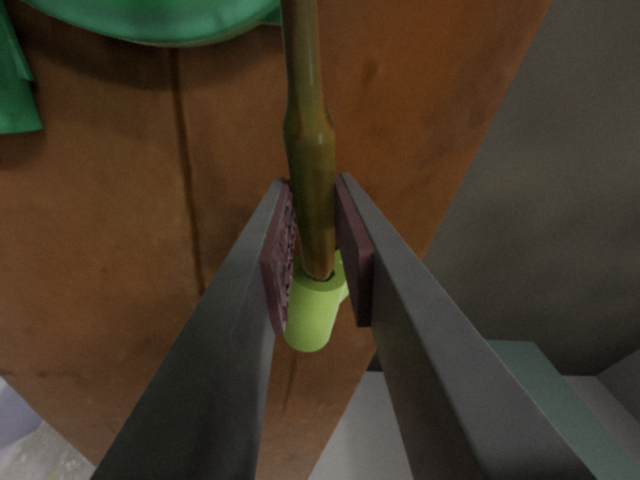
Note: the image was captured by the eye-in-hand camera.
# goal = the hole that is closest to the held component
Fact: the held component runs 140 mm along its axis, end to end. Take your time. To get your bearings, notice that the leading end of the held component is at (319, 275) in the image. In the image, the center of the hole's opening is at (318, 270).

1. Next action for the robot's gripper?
Swing the held component's back end 10° to the right and 10° further from the camera, pivoting on its leading end. Shift the held component 1.0 mm to the left and 4.7 mm further from the camera. Then guide it straight in.
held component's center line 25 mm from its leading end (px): (316, 237)
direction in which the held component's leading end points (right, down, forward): [0.05, 0.72, 0.69]
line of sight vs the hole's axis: 48°
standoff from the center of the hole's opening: 1.2 mm
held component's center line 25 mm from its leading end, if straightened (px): (328, 233)
